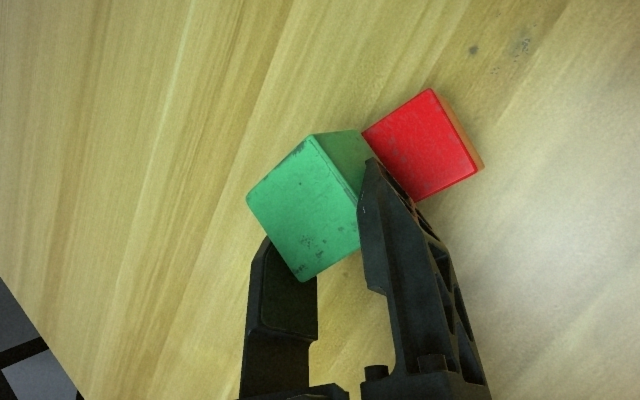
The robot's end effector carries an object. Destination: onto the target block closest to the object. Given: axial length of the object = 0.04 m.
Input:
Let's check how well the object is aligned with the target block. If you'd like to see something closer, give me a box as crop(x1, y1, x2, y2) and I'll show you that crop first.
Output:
crop(220, 0, 550, 330)
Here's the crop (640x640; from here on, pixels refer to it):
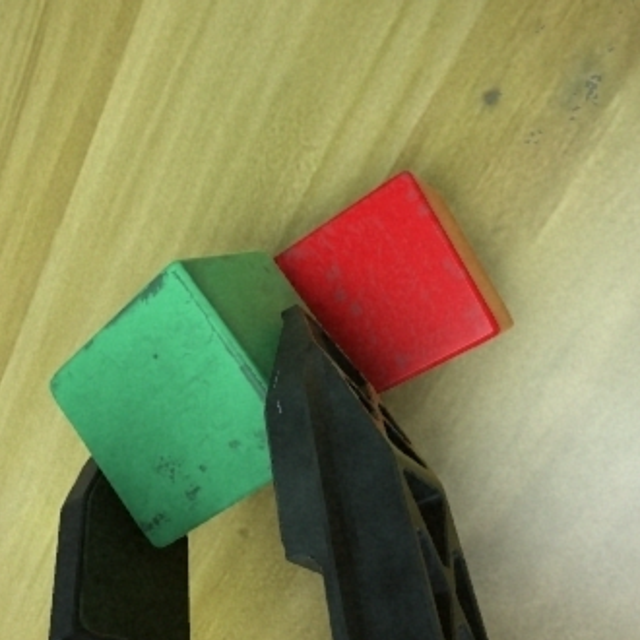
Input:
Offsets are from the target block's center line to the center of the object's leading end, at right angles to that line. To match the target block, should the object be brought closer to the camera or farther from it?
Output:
Closer
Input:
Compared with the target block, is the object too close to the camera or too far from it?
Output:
Too far
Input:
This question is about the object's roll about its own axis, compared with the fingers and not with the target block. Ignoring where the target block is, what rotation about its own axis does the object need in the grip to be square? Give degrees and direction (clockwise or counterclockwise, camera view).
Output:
7° clockwise
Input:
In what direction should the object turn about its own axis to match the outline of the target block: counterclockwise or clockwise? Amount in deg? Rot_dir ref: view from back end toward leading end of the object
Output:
6° clockwise
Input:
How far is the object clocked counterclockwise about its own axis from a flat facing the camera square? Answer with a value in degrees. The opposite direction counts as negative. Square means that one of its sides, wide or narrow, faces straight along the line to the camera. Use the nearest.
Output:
9
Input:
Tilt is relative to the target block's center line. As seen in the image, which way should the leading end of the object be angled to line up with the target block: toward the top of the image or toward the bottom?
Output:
bottom
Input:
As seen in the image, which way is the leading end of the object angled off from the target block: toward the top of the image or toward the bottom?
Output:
top
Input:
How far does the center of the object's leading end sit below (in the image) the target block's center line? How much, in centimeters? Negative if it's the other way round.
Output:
1.19
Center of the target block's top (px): [368, 298]
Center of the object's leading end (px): [252, 370]
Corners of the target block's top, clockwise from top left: [254, 268], [407, 165], [504, 333], [333, 417]
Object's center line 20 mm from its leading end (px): [213, 390]
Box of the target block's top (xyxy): [254, 165, 504, 417]
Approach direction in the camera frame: [0.50, -0.13, 0.86]
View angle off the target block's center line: 15°
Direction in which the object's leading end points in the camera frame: [0.48, -0.23, 0.85]
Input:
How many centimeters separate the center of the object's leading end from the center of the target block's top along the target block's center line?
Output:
Can't tell exactly from nearly end-on: roughly 0.20 to 1.80 cm. A look from the side would settle it.
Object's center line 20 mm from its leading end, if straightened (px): [211, 379]
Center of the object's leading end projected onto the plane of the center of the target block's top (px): [266, 366]
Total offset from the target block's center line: 2.93 cm
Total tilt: 6°
